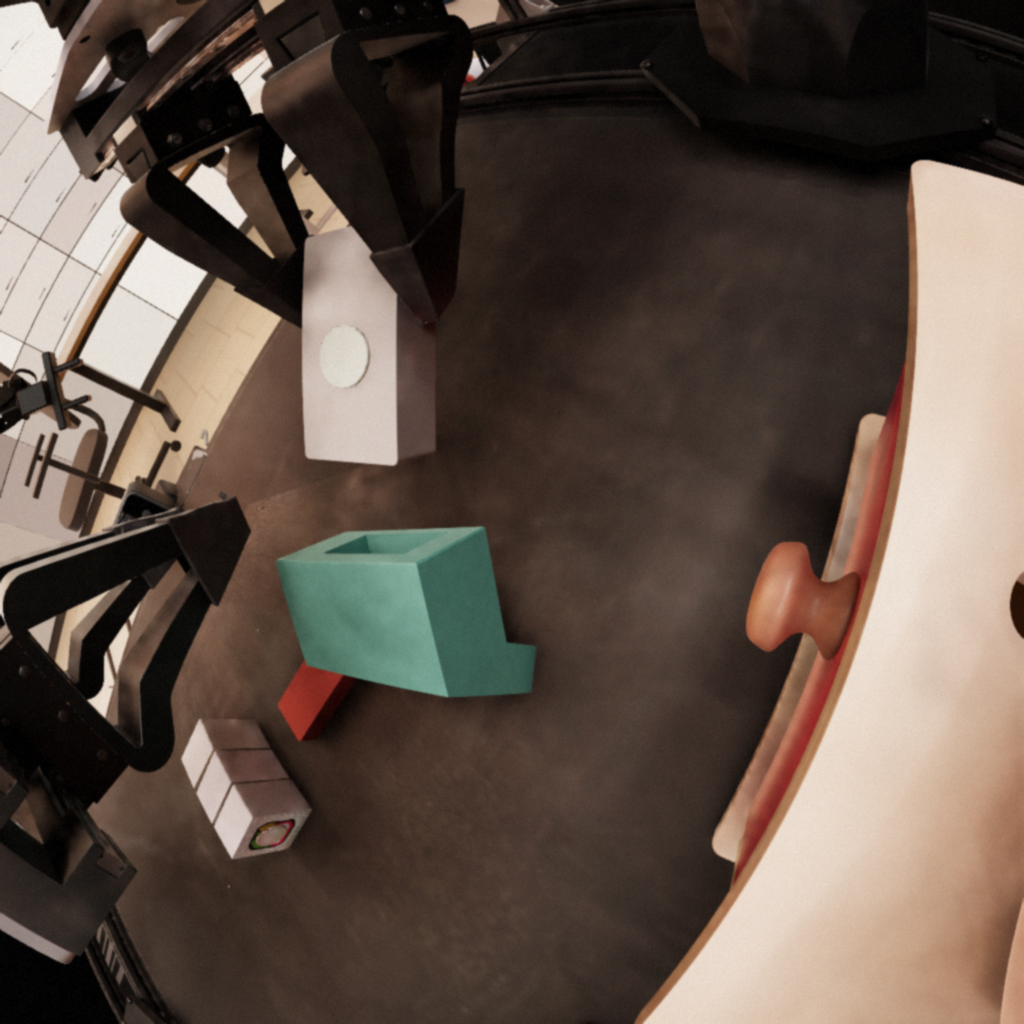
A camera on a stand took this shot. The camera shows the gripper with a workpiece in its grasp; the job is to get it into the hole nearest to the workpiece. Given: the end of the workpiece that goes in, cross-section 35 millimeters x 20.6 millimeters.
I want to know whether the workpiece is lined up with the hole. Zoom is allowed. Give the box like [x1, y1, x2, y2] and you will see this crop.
[80, 180, 590, 690]
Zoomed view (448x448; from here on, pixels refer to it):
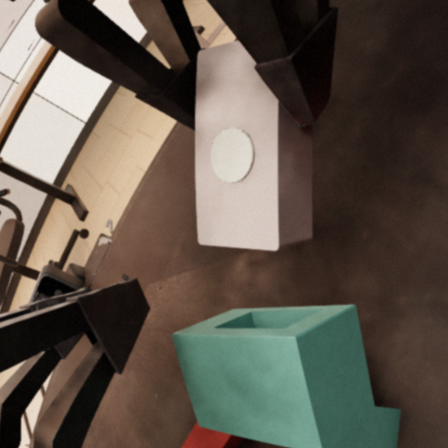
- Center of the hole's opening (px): (266, 318)
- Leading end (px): (254, 243)
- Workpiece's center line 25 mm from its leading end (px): (252, 170)
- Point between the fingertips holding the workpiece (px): (262, 128)
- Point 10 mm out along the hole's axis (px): (260, 291)
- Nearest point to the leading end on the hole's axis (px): (250, 243)
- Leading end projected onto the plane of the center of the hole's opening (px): (270, 318)
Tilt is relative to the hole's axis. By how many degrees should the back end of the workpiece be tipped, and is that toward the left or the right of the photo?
9°, toward the left.
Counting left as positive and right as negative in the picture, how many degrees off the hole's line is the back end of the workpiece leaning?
-9°
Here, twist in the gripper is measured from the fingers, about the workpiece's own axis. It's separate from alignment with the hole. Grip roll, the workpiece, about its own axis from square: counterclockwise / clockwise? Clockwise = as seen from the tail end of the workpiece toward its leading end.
Counterclockwise
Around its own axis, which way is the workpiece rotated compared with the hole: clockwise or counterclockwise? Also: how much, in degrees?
6 degrees counterclockwise
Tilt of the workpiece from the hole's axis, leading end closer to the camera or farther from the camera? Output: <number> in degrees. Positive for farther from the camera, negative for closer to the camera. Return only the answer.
7
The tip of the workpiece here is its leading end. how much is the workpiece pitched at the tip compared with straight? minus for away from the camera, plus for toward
-7°
